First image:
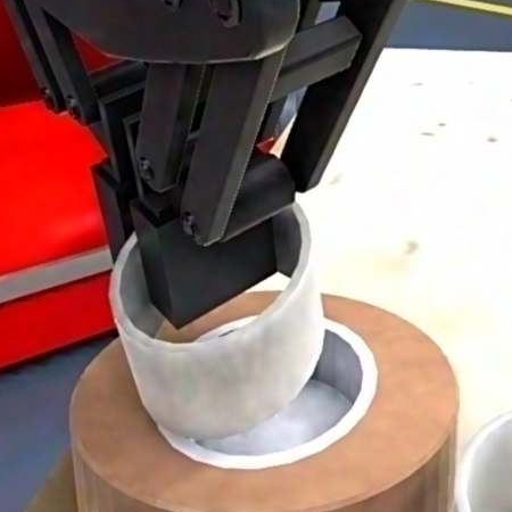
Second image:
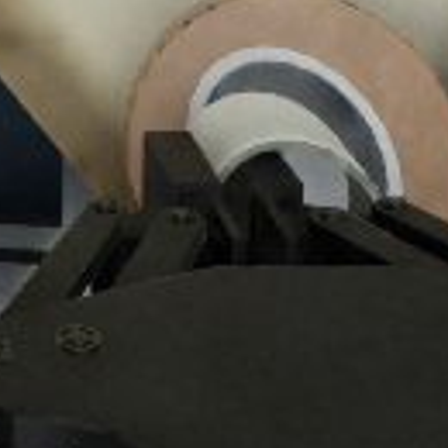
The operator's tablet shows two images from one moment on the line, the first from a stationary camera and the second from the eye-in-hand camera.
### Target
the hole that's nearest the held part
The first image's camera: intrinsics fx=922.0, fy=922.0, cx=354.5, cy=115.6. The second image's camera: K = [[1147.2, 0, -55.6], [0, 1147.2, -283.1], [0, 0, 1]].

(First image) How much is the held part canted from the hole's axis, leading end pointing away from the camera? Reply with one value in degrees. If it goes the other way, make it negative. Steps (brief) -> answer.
If it were straight, the held part would be seen about 59° from end-on
It's seen about 43° from end-on
Its back end leans 59 - 43 = 16° toward the camera, so its leading end points away from the camera
So: +16
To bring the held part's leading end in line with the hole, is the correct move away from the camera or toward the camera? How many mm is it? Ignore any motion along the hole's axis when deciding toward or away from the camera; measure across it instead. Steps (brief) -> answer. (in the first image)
The first image: leading end at (232, 343), hole at (267, 380)
The second image: leading end at (268, 181), hole at (292, 158)
Let g be the gap along the axis, d the offset away from the first image's camera, and s the offset to the right in the first image
s ≈ -5.1 mm
In the first image it looks 5.6 mm out along the axis: 0.84 g + 0.55 d + 0.01 s = 5.6
In the second image it looks 0.8 mm out along the axis: 0.23 g - 0.9 d - 0.37 s = 0.8
Solving: g = 5.1 mm, d = 2.5 mm
So: 2.5 mm toward
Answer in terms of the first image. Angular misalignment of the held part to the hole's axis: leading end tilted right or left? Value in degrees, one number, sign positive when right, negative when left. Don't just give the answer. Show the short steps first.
Leading end at (232, 343)
10 mm back along its center line: (221, 296)
If it were straight, that would be at (230, 284)
The difference has a component of 8.5 px left
At about 6.91 px/mm, that's 8.5 / 6.91 = 1.2 mm
Its back end leans asin(1.2 / 10) = 7° that way, so its leading end points right
So: +7
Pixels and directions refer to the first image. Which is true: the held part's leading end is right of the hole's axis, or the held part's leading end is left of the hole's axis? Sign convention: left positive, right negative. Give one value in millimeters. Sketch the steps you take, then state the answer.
Leading end at (232, 343), hole at (267, 380)
Gap along the axis ≈ 5.1 mm
Pushed straight in, it lands at (233, 372)
Its miss has a component of 33.8 px left
Scale that way ≈ 6.65 px/mm
Offset = 33.8 / 6.65 = 5.1 mm
So: +5.1
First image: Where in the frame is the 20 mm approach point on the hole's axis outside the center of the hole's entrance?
(264, 259)
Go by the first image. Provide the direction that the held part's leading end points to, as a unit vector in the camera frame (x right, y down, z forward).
[0.08, 0.82, 0.56]
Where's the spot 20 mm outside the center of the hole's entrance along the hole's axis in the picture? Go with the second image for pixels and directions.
(311, 185)
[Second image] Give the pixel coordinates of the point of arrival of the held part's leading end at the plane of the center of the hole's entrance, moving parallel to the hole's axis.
(264, 174)
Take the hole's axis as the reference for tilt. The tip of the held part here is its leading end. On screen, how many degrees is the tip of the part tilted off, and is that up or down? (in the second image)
15°, up
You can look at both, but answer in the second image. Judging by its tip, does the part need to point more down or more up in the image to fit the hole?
down
